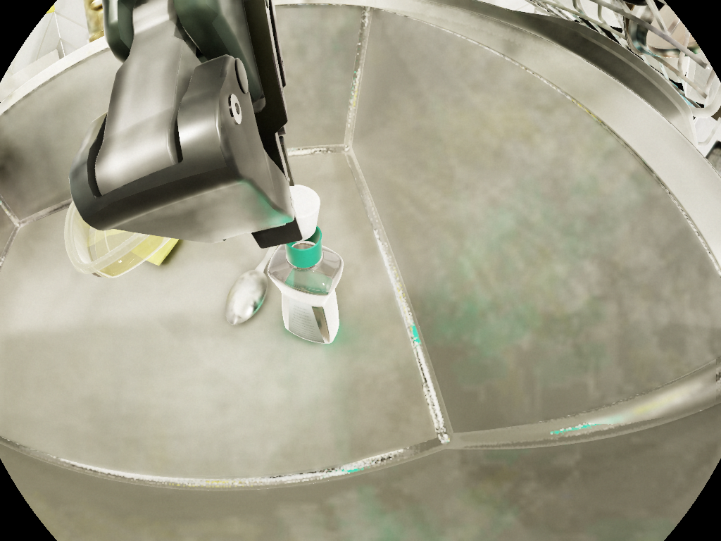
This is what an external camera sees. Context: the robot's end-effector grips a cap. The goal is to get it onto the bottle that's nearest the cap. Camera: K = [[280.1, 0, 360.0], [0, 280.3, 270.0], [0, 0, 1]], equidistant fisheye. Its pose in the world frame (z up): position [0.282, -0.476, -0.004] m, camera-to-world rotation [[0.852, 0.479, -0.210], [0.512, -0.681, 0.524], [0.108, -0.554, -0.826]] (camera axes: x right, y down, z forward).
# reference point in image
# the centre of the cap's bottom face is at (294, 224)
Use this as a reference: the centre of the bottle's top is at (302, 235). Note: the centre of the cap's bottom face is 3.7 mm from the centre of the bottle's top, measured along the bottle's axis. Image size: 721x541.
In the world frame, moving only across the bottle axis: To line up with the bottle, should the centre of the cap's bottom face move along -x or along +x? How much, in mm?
+x, 6 mm

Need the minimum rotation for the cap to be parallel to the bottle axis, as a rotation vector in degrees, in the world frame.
[3, -7, 0]

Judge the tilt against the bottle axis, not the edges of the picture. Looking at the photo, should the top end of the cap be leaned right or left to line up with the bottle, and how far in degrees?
Left, 7°

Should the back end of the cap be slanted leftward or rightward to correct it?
It should be slanted leftward.

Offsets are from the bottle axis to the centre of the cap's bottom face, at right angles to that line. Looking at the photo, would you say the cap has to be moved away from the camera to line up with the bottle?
No

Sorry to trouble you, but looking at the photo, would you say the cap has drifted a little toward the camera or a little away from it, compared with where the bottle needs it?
away
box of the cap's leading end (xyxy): [271, 208, 316, 242]
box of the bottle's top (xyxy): [283, 221, 321, 250]
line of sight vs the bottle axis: 41°
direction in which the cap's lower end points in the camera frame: [-0.24, 0.53, 0.82]
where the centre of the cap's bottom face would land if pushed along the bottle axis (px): (294, 229)
